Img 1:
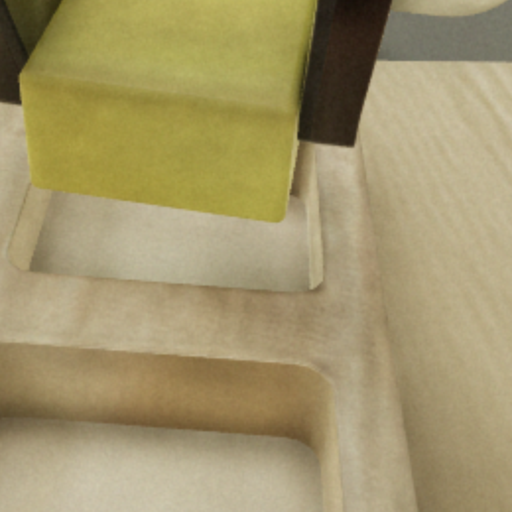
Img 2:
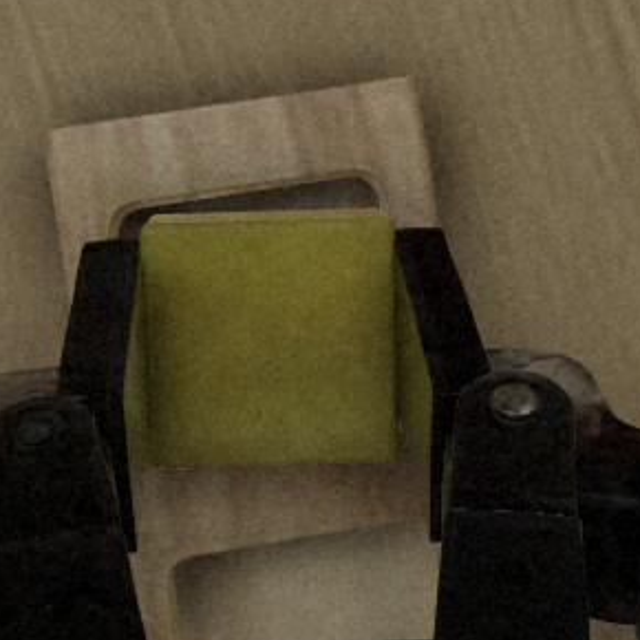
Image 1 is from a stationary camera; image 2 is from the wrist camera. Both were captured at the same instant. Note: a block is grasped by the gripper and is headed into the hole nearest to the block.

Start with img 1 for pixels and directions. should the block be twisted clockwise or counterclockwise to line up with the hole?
counterclockwise
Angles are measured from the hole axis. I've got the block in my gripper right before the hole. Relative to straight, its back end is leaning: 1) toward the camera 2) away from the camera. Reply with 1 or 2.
1
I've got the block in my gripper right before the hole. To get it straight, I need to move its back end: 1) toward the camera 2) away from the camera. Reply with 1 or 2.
2
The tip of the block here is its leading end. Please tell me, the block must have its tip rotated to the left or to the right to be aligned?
To the left.
